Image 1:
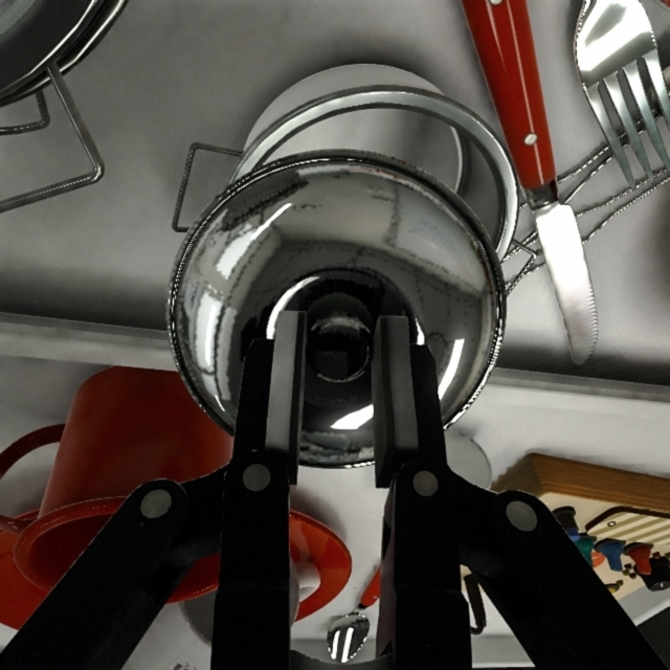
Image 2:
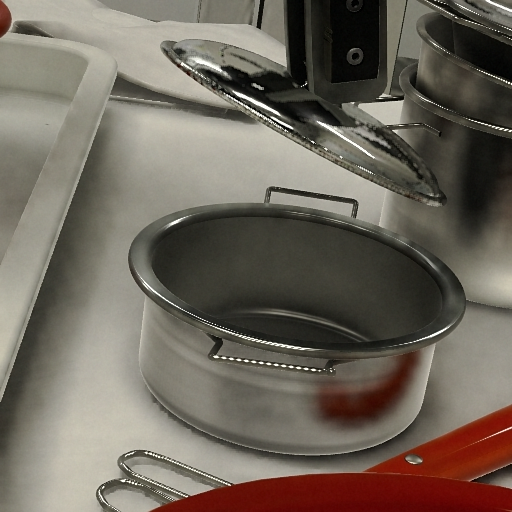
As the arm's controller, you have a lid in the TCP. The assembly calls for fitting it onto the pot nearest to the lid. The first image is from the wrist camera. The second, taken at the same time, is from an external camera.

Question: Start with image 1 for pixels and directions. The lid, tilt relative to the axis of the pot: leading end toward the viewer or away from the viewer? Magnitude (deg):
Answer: 23° away
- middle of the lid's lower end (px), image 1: [337, 324]
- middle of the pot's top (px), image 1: [370, 240]
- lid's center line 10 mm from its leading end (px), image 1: [338, 338]
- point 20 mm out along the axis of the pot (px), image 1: [380, 278]
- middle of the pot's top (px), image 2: [298, 267]
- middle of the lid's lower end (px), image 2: [302, 126]
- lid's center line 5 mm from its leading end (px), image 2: [310, 111]
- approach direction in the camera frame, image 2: [-0.14, 0.90, 0.41]
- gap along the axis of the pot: 39 mm
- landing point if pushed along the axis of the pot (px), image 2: [283, 245]
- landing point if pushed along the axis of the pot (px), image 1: [325, 243]
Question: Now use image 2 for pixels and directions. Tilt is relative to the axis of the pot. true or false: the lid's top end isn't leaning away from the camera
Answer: false
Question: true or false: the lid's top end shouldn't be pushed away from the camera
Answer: true
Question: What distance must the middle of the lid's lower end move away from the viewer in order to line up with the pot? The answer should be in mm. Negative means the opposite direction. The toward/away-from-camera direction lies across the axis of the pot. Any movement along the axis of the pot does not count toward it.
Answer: -14
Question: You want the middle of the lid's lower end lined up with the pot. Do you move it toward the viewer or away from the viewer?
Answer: toward
